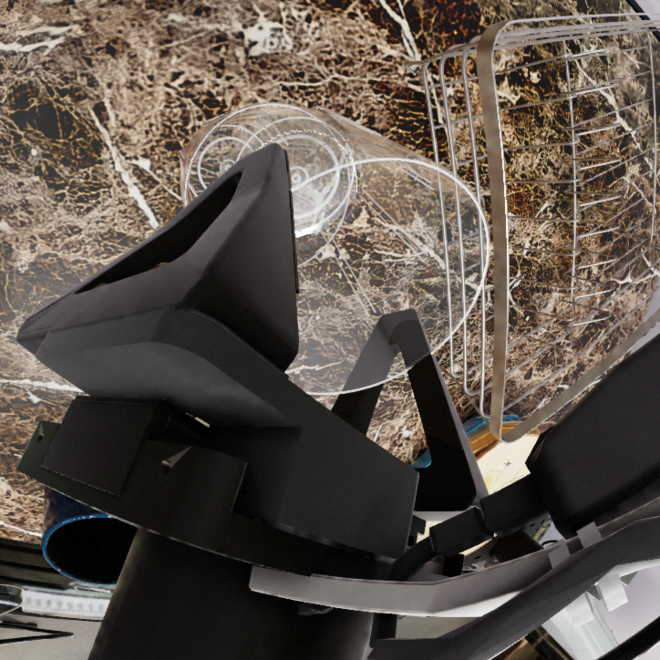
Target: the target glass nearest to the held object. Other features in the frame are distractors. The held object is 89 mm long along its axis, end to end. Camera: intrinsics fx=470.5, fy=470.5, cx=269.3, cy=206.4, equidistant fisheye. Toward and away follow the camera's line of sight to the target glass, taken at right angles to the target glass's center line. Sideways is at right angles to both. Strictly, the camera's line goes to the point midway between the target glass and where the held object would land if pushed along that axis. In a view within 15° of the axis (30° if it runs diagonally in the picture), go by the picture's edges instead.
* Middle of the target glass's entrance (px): (272, 192)
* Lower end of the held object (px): (295, 176)
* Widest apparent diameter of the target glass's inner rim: 168 px
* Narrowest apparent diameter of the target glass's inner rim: 156 px
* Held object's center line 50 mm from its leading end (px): (327, 230)
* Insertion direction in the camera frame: [-0.32, -0.21, 0.92]
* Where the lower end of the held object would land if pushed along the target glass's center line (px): (284, 172)
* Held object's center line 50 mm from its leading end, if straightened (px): (347, 198)
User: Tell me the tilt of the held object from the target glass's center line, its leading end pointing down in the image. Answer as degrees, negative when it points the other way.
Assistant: -15
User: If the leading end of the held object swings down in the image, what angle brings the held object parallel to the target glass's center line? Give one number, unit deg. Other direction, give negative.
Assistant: +15
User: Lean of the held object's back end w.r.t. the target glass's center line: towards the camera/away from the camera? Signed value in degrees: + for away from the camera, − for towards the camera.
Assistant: -1
